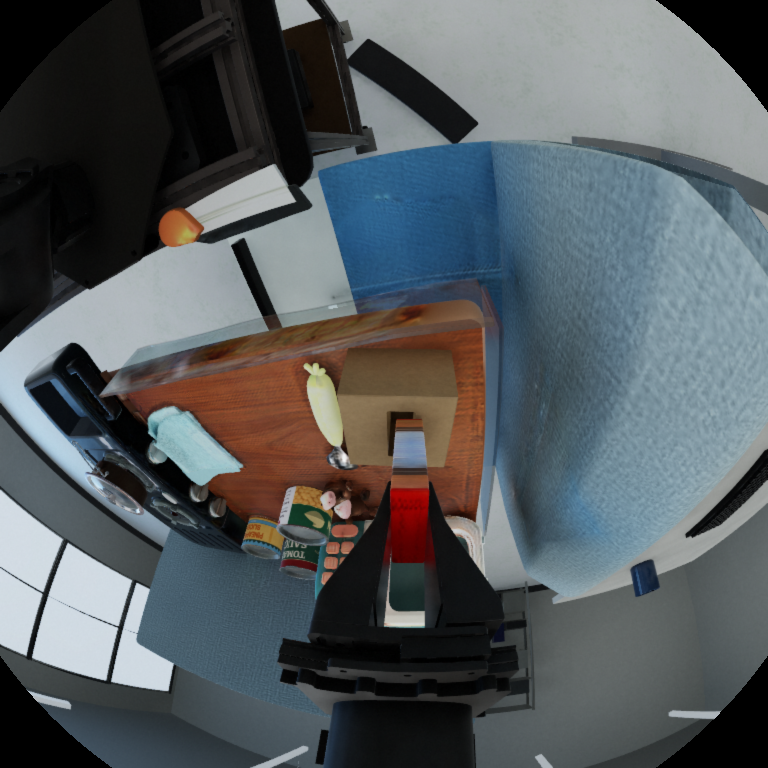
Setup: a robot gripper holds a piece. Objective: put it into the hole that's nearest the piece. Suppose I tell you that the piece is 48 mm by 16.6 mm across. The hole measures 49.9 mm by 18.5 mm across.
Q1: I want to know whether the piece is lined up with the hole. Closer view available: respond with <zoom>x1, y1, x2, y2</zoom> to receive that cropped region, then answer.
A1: <zoom>250, 370, 520, 640</zoom>
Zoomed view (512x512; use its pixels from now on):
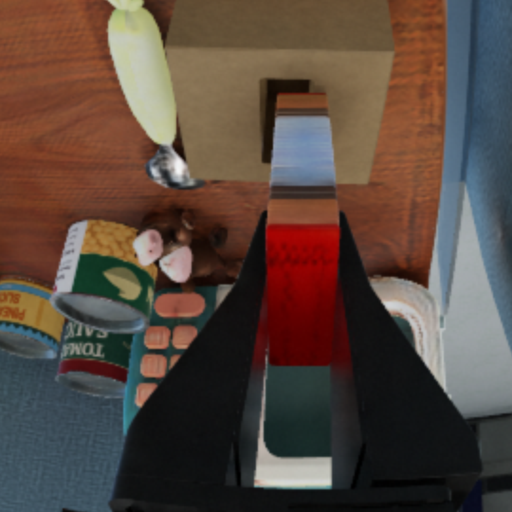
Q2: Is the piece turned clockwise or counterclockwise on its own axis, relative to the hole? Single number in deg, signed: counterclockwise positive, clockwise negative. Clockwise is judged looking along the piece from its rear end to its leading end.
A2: 2
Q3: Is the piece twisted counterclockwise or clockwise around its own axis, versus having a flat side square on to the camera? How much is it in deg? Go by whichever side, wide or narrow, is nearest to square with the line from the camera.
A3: clockwise, 1°
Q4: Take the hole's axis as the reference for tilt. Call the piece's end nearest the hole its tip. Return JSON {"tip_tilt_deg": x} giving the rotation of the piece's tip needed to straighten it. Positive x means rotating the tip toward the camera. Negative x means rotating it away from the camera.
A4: {"tip_tilt_deg": 25}
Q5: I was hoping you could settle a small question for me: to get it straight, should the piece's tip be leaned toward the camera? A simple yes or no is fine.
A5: Yes
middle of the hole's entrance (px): (286, 125)
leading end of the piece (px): (301, 154)
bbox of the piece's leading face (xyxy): [277, 91, 327, 210]
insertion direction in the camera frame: [0.06, -0.68, 0.73]
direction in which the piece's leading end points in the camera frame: [0.07, -0.31, 0.95]
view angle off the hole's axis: 52°
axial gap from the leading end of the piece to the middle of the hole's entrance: 12.9 mm
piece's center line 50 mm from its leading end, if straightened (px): (298, 287)
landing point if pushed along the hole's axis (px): (302, 125)
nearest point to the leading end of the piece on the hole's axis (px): (284, 154)
